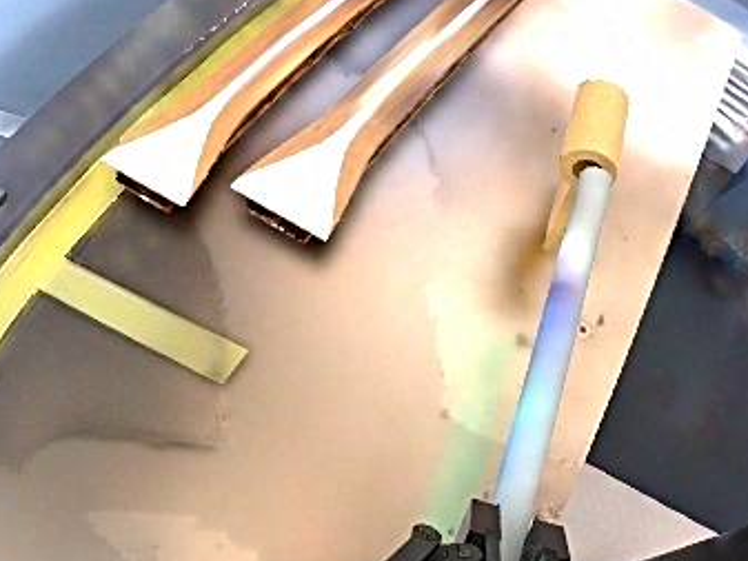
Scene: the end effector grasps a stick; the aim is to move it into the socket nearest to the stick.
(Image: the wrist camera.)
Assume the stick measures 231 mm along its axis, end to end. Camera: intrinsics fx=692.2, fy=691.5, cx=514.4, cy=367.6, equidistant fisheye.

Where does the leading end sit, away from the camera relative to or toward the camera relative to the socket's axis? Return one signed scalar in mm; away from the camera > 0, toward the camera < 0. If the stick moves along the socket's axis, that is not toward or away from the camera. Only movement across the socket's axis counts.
-9.0
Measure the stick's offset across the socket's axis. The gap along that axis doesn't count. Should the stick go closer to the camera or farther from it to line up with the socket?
Farther
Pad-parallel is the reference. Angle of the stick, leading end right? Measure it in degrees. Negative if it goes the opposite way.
+1.0
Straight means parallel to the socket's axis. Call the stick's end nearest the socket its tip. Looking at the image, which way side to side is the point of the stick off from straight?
Right
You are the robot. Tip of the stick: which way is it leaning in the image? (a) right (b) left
a
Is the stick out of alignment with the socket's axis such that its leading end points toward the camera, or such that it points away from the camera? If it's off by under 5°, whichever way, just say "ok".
ok
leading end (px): x=596, y=178
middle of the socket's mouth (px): x=587, y=171
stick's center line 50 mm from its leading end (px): x=570, y=278
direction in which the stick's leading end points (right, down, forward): [0.24, -0.86, 0.45]
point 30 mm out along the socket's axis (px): x=576, y=224
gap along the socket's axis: 11.9 mm
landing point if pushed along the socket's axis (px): x=600, y=158
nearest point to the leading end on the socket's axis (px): x=583, y=191
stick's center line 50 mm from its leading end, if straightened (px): x=575, y=278
